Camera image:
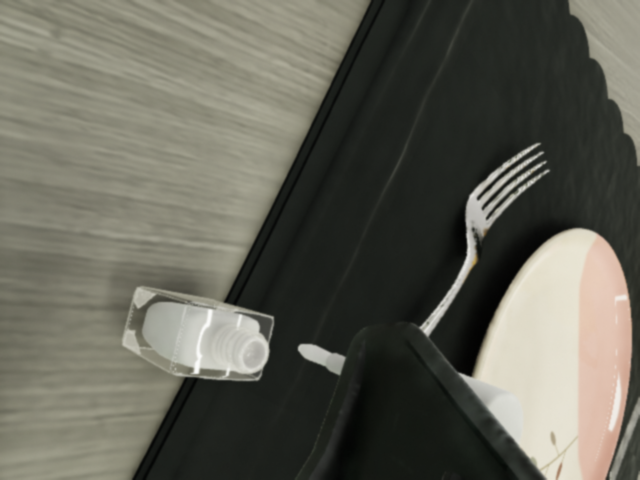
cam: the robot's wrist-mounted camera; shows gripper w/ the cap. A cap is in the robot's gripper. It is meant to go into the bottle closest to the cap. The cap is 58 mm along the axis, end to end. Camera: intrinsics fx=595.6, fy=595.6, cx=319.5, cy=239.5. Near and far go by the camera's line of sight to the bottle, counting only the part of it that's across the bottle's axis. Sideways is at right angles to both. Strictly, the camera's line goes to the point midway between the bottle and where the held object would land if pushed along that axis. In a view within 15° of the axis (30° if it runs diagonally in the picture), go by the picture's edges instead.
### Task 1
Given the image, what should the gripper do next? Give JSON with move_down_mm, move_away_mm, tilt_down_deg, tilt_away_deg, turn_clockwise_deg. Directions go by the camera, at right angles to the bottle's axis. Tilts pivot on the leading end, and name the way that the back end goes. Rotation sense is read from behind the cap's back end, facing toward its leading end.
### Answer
{"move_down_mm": 5.8, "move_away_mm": -0.1, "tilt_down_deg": -3, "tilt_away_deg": 3, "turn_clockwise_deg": 0}
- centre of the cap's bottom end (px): [301, 347]
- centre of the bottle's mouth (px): [254, 354]
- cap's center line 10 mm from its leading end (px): [327, 359]
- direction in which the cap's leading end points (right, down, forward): [-0.62, -0.13, 0.77]
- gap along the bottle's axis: 16 mm
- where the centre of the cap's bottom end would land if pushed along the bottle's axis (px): [262, 334]
